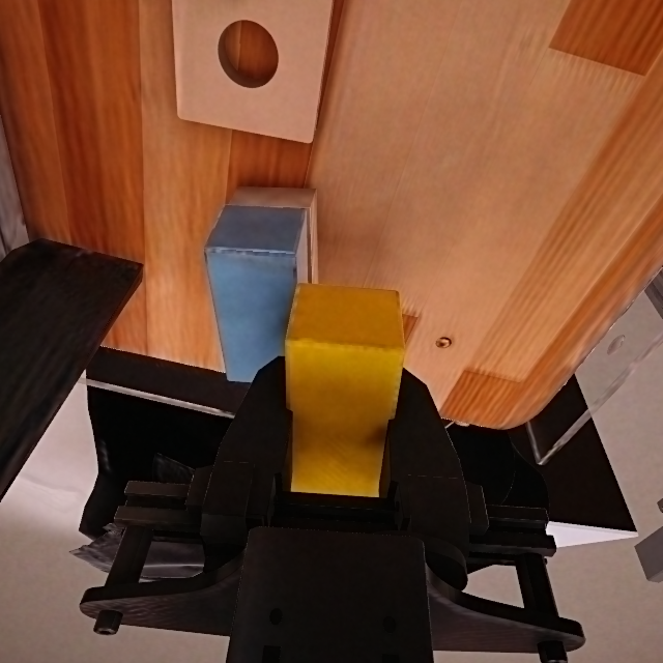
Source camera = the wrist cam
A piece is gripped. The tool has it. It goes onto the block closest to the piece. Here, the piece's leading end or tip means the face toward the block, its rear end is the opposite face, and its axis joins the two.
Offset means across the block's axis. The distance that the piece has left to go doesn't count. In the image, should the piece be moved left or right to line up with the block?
Left
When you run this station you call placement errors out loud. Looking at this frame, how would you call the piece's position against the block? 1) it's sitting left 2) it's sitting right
2
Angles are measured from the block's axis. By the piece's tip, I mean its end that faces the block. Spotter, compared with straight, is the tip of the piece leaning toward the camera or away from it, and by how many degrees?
Away from the camera, 8°
